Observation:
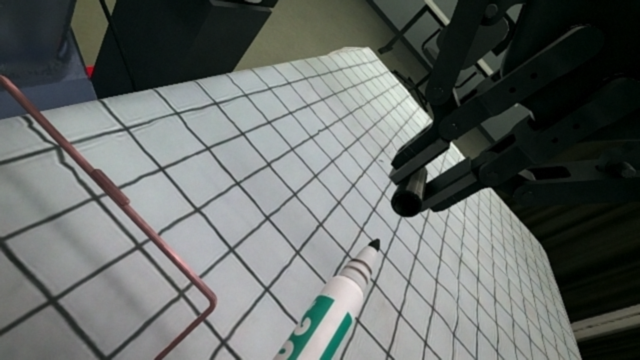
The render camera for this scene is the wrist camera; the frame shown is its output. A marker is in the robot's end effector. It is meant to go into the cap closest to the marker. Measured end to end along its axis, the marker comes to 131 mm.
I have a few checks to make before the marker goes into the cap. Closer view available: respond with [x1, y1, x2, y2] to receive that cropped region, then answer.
[330, 160, 450, 280]
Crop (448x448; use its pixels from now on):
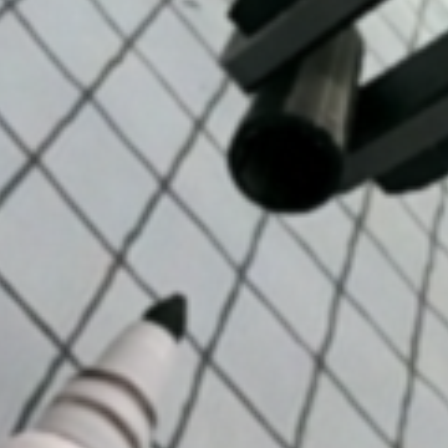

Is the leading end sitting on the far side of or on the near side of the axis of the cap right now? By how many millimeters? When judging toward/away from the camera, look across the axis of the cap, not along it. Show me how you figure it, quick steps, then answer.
Leading end at [181, 297], cap at [283, 166]
Gap along the axis ≈ 30.3 mm
Pushed straight in, it lands at [228, 180]
Its miss has a component of 31.6 px to the far side
Scale that way ≈ 6.09 px/mm
Offset = 31.6 / 6.09 = 5.2 mm
Final answer: Far side, 5.2 mm

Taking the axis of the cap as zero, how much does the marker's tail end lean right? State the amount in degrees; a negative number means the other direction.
-8

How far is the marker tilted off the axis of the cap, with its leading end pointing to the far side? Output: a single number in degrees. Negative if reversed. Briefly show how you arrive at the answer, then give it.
Leading end at [181, 297]
20 mm back along its center line: [106, 414]
If it were straight, that would be at [140, 398]
The difference has a component of 33.1 px to the far side
At about 6.84 px/mm, that's 33.1 / 6.84 = 4.8 mm
Its tail end leans asin(4.8 / 20) = 14° that way, so its leading end points to the near side
Final answer: -14
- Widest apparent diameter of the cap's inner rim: 94 px
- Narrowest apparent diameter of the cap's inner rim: 79 px
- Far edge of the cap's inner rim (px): [269, 203]
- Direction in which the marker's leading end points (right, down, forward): [0.54, -0.54, 0.65]
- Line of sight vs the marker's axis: 51°
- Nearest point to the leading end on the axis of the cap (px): [244, 284]
